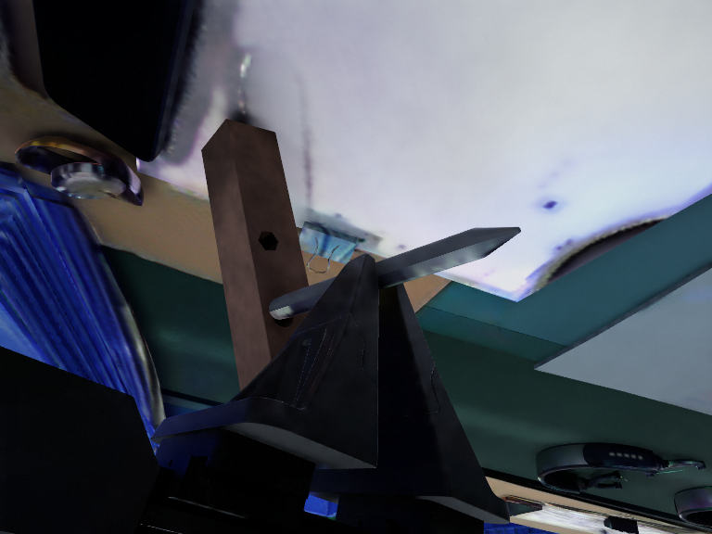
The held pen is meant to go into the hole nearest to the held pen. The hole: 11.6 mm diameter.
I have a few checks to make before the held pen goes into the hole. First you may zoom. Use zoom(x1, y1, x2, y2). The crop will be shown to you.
zoom(250, 250, 350, 350)
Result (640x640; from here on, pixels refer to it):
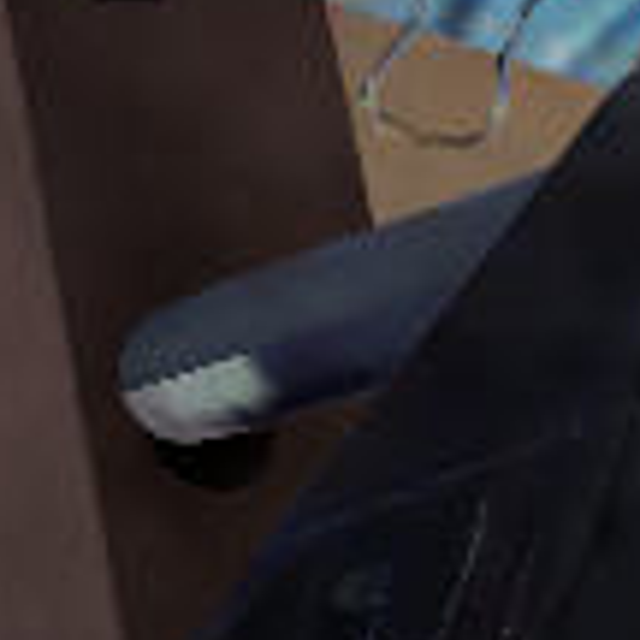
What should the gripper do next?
Tilt the held pen's tail end 6° toward the top of the picture and 6° away from the viewer, pivoting on its leading end. Shift the held pen 3.6 mm toward the bottom of the picture and 2.0 mm away from the viewer. Then slide it straight in.
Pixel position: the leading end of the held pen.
(171, 378)
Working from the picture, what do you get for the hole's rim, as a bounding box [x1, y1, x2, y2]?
[140, 336, 277, 492]
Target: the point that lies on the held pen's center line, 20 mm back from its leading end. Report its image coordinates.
(323, 327)
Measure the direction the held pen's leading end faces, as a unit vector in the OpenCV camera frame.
[-0.63, 0.24, 0.74]
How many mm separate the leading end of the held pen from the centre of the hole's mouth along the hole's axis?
0.7 mm
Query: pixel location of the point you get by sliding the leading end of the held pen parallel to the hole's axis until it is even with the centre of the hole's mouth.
(166, 380)
